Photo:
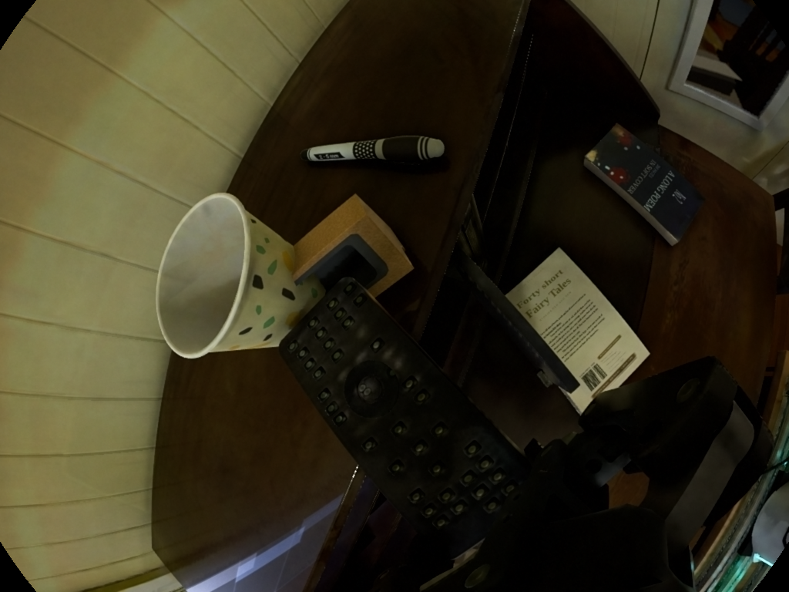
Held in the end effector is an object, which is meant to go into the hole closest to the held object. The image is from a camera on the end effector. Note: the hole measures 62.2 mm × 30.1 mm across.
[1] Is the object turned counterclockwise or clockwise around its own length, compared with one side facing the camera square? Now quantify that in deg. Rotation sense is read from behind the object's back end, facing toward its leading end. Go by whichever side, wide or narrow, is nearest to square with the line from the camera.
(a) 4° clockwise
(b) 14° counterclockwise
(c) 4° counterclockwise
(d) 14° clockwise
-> b

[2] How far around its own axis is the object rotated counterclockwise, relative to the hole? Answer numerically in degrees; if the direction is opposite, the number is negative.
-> -4

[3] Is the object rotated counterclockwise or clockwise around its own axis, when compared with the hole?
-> Clockwise

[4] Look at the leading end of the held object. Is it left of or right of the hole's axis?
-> Left

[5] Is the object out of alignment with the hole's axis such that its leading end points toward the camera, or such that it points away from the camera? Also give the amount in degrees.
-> Toward, 13°

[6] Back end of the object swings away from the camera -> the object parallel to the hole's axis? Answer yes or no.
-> No

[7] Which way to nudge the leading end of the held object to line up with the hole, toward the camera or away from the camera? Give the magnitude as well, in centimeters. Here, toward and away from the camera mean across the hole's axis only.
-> Toward, 0.48 cm

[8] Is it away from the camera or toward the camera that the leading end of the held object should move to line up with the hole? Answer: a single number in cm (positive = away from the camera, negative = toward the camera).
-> -0.48

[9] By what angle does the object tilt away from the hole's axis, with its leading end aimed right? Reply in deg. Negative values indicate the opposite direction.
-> -23

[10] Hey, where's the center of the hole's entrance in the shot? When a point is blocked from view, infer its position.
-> [324, 291]

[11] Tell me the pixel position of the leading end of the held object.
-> [319, 315]

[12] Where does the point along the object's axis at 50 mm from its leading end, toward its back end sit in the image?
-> [374, 383]

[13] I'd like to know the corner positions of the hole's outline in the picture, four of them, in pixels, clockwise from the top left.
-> [270, 309], [349, 242], [380, 274], [305, 332]

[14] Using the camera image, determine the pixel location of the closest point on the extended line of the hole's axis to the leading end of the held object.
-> [328, 307]

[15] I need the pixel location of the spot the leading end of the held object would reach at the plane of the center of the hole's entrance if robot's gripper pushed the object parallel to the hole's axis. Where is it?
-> [316, 299]
